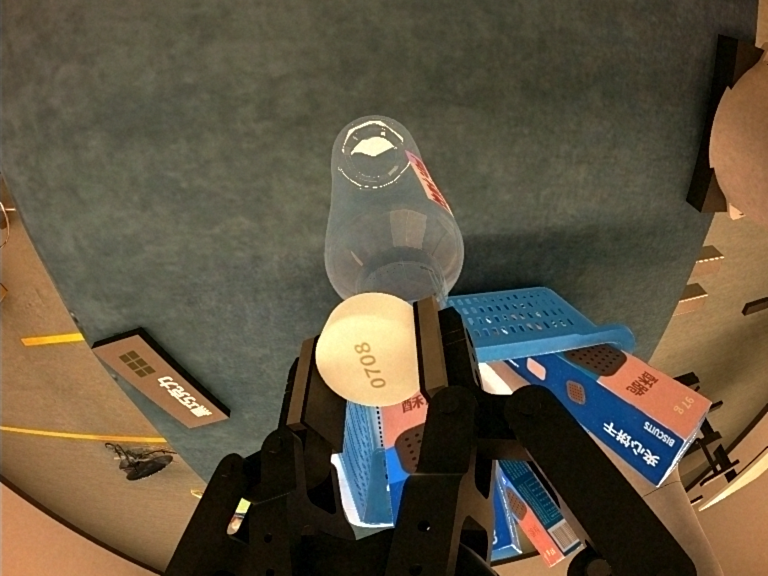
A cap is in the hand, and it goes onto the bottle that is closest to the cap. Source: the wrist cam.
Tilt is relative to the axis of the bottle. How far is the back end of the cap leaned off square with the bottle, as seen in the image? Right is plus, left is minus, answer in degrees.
-10°
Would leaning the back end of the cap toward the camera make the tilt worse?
Yes
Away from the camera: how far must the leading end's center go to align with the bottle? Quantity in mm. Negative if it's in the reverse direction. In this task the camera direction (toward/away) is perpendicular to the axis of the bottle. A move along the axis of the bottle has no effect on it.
-2.6
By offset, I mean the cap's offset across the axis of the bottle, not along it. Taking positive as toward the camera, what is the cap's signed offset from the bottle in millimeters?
-2.6 mm
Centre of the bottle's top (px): (405, 313)
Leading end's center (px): (377, 337)
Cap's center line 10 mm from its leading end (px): (373, 354)
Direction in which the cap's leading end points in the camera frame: [0.12, -0.43, 0.89]
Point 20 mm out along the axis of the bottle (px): (413, 355)
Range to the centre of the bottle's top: 14.1 cm
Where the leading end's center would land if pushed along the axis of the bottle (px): (375, 323)
